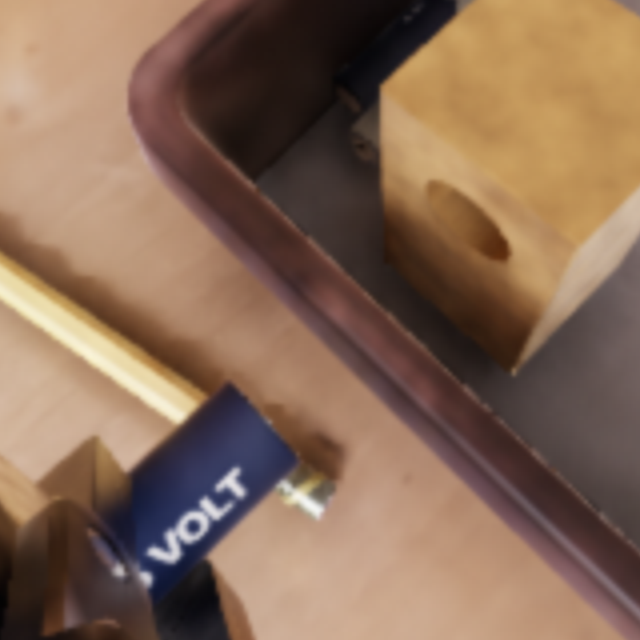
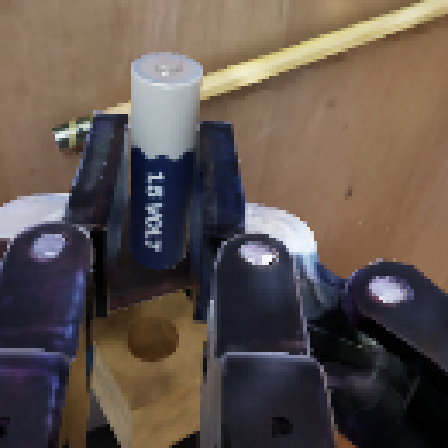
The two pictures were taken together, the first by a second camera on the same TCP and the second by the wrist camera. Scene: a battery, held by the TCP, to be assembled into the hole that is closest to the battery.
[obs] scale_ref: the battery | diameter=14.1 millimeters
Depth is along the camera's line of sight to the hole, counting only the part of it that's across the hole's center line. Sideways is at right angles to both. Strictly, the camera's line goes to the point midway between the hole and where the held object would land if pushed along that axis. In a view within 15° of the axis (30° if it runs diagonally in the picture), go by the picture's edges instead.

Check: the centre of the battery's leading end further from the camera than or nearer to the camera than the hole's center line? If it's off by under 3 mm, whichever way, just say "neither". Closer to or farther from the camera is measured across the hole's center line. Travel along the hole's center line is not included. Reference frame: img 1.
neither
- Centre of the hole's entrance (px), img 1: (466, 220)
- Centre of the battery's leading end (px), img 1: (265, 418)
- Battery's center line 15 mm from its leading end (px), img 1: (177, 502)
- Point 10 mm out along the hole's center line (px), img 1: (416, 270)
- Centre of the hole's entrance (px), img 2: (152, 338)
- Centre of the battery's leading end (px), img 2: (158, 249)
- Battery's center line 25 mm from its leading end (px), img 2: (162, 166)
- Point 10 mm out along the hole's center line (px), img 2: (153, 316)
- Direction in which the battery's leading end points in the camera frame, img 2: [-0.11, 0.81, 0.57]
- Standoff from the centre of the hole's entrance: 38 mm
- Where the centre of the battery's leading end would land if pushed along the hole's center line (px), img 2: (153, 343)
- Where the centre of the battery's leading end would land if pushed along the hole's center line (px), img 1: (470, 219)
